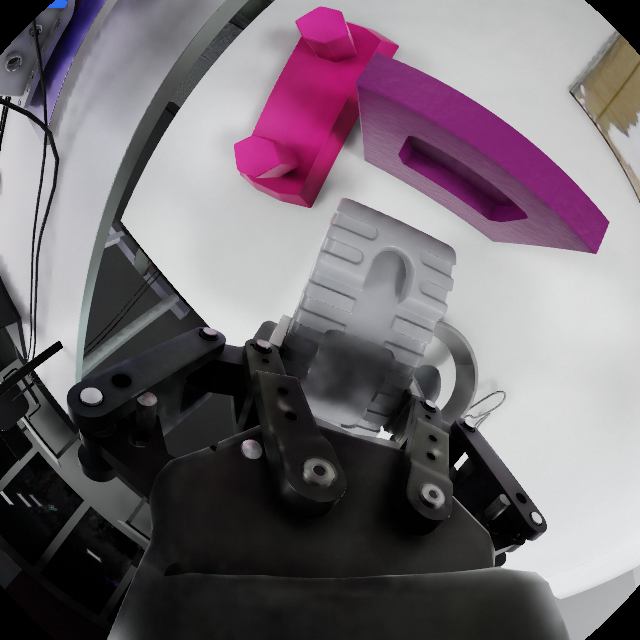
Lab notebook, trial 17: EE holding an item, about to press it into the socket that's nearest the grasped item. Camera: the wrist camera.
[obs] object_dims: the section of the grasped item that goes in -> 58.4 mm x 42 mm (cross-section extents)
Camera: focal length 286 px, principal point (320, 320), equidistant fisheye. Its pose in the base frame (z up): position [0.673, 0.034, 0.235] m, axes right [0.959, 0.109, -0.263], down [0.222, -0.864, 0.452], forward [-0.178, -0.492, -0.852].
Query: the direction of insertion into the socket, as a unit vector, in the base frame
[0.33, 0.92, -0.21]
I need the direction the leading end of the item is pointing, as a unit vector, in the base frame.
[0.21, 0.95, -0.23]
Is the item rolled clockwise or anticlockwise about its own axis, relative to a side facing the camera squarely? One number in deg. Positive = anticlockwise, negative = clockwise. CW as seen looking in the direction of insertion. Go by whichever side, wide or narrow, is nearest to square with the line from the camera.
-11.2
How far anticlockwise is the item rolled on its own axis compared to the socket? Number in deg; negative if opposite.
-7.1
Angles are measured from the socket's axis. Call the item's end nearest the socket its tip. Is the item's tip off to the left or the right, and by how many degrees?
The left, 6.9°
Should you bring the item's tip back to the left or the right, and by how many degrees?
The right, 6.9°
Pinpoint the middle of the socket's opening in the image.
(459, 183)
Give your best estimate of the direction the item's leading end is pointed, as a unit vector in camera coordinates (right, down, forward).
[0.37, -0.88, -0.31]
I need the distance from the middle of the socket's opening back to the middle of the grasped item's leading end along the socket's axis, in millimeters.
32 mm
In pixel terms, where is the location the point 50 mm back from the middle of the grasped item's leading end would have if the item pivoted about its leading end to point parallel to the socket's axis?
(345, 311)
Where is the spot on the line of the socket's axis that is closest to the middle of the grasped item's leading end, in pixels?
(427, 239)
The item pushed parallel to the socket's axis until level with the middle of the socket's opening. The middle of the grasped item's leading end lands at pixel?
(430, 164)
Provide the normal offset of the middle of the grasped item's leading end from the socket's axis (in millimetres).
16 mm
